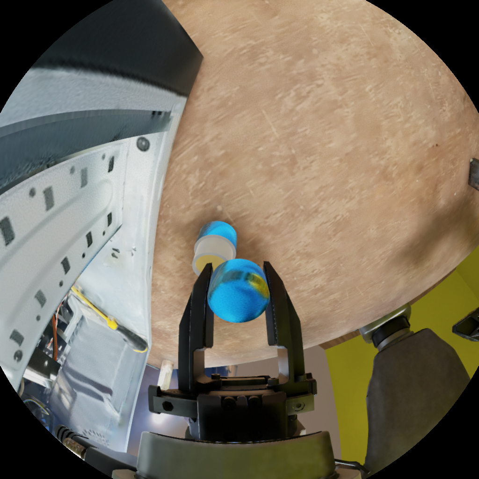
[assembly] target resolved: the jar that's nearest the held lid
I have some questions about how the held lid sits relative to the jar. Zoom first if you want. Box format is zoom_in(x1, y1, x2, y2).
zoom_in(150, 200, 330, 380)
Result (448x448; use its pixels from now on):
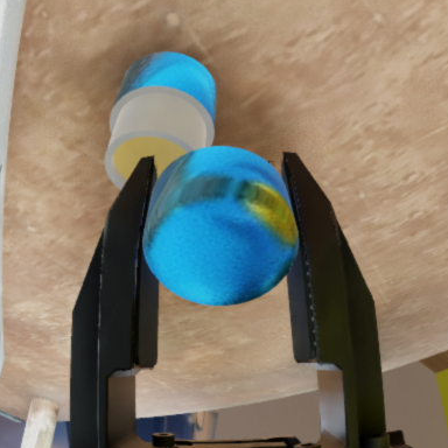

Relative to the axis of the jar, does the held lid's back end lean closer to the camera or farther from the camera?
closer

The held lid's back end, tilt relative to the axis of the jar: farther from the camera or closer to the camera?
closer

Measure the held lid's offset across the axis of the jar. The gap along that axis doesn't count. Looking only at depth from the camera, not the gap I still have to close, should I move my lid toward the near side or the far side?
Toward the far side.

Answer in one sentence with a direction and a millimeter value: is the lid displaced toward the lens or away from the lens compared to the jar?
It is displaced 4.5 mm toward the lens.

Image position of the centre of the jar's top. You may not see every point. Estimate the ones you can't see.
(152, 169)

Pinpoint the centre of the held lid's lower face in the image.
(219, 206)

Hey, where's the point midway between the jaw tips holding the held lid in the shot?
(218, 157)

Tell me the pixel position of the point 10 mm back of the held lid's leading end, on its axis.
(220, 230)

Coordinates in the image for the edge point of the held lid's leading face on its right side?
(286, 213)

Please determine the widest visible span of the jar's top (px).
99

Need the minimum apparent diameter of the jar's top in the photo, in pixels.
71

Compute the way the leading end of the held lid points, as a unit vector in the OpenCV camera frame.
[-0.02, -0.33, 0.94]

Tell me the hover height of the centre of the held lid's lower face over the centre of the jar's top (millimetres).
14.3

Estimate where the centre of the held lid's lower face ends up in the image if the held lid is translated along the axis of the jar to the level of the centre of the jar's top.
(221, 166)

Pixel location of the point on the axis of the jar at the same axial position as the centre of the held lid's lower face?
(144, 208)

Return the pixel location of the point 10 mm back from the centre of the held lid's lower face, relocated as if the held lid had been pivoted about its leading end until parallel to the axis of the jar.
(218, 238)
